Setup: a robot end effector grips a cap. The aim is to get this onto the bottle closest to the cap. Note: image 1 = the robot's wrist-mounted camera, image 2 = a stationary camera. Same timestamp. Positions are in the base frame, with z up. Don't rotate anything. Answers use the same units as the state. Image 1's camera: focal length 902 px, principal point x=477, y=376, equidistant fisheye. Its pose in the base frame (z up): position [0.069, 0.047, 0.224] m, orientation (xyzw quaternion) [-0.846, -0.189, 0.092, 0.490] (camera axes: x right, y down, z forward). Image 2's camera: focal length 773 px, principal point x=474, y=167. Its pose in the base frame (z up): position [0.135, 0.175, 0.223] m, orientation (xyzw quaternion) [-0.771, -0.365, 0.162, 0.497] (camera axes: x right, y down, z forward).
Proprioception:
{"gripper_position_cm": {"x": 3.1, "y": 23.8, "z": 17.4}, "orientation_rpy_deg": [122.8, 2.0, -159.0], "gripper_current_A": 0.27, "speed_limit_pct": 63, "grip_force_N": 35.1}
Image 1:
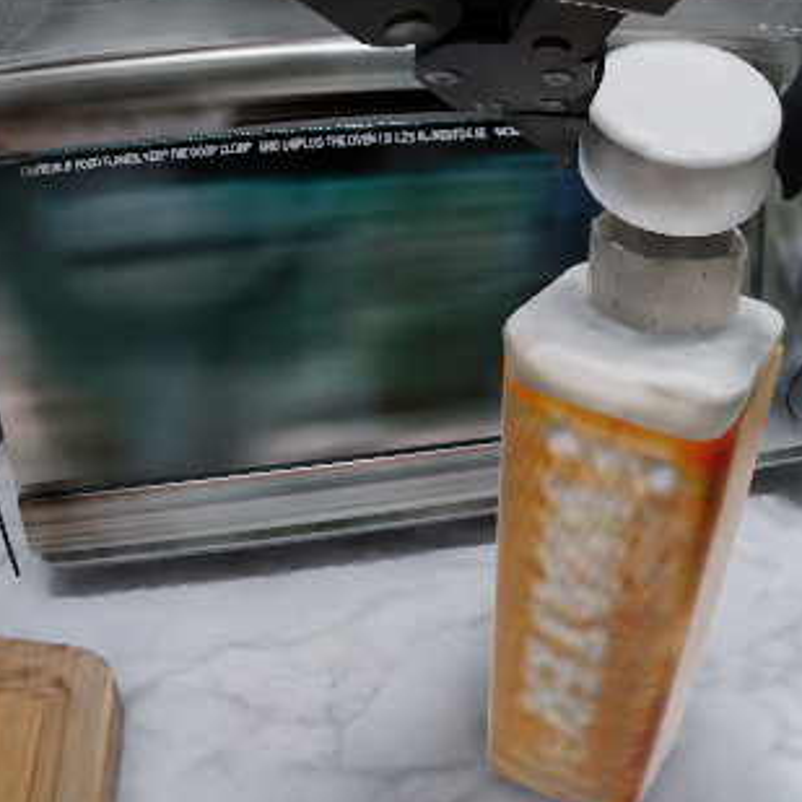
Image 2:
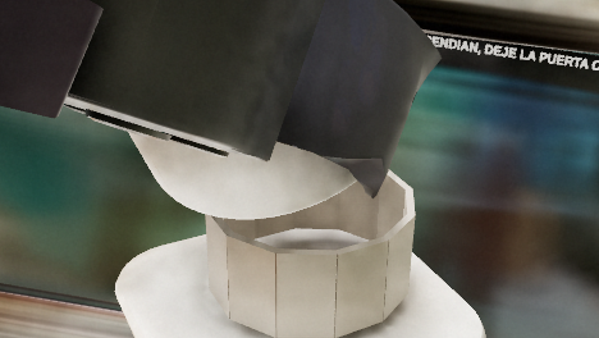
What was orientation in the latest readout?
[122.8, 2.0, -159.0]
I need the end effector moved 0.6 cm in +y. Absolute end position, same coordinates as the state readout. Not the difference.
{"x": 3.1, "y": 24.4, "z": 17.4}
